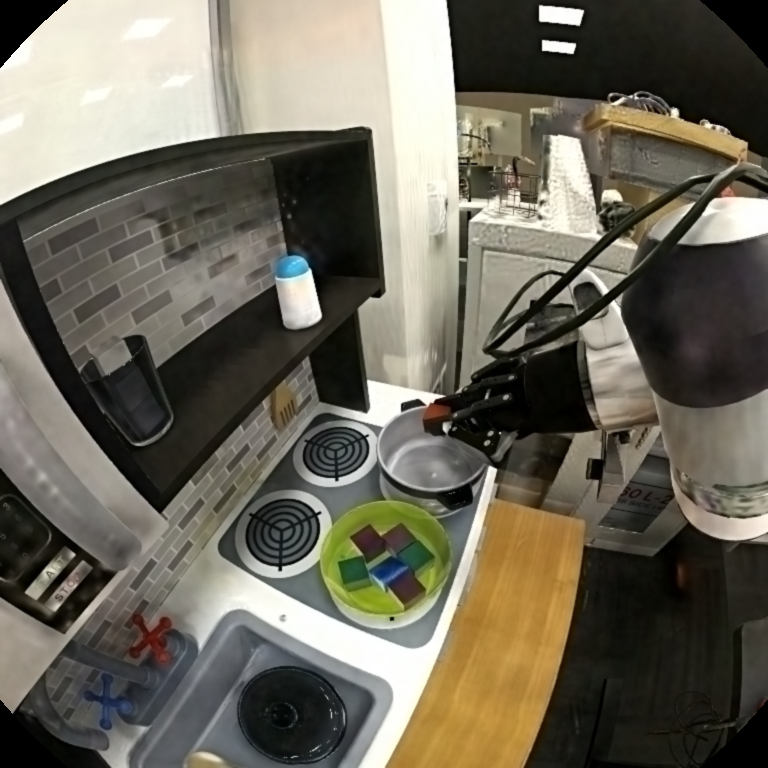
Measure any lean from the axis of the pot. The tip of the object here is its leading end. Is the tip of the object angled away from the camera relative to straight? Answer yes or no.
yes
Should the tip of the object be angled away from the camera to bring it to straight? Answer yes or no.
no
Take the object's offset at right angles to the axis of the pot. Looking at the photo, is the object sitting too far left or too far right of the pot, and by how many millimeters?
Too far right, 4.8 mm
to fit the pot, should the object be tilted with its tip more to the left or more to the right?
left
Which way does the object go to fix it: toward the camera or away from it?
Toward the camera, 22.6 mm.
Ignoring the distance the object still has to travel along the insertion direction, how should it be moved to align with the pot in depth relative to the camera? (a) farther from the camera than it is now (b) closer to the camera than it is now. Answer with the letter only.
b
